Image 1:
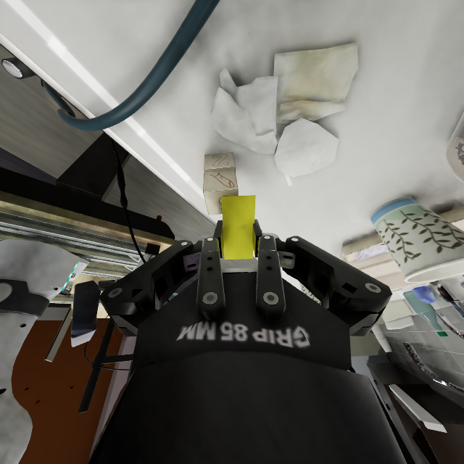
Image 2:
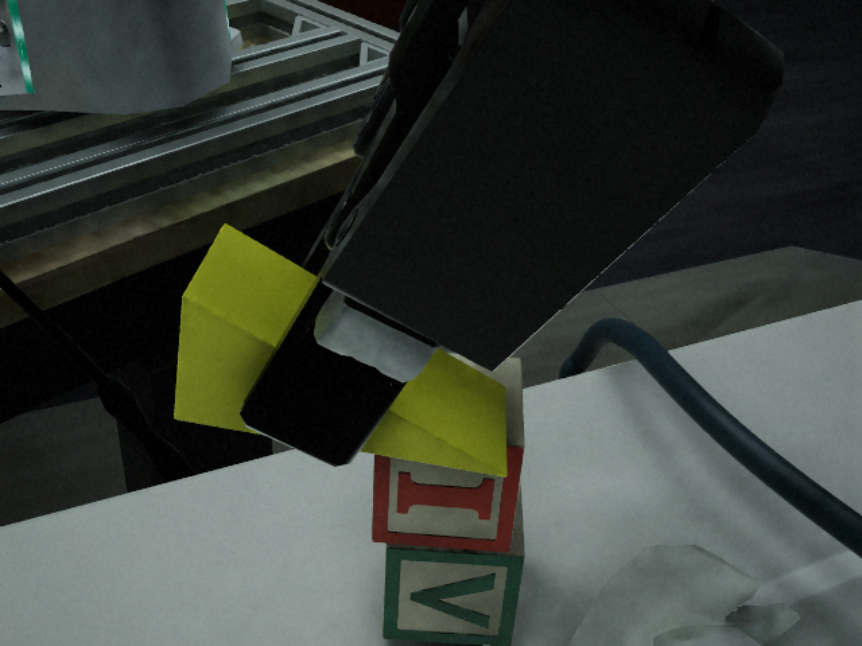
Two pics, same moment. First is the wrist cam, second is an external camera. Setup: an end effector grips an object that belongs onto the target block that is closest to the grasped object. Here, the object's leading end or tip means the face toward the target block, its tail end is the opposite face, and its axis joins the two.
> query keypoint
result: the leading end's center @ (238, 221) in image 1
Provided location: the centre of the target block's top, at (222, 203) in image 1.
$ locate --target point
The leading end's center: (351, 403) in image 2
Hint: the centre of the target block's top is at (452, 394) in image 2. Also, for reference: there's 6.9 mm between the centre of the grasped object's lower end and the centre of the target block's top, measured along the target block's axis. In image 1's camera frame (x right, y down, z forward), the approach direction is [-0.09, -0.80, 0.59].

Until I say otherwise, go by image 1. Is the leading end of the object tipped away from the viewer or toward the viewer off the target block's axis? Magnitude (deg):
away, 6°
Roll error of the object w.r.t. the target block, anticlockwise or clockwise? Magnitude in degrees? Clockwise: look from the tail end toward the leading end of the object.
clockwise, 1°
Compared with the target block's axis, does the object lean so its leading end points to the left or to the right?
right
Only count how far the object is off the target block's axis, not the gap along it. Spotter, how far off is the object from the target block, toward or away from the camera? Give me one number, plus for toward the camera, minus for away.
-20.0 mm
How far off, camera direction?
20.0 mm too far from the camera.
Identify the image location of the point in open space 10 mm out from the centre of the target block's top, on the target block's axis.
(222, 211)
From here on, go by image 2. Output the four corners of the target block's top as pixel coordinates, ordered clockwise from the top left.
(387, 345), (522, 355), (526, 448), (373, 437)
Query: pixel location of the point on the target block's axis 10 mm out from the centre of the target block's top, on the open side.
(455, 355)
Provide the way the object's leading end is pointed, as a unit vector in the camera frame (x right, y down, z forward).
[-0.17, 0.85, 0.50]
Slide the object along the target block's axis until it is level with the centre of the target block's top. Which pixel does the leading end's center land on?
(350, 430)
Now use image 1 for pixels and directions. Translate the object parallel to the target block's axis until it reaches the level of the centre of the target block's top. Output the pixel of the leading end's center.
(237, 216)
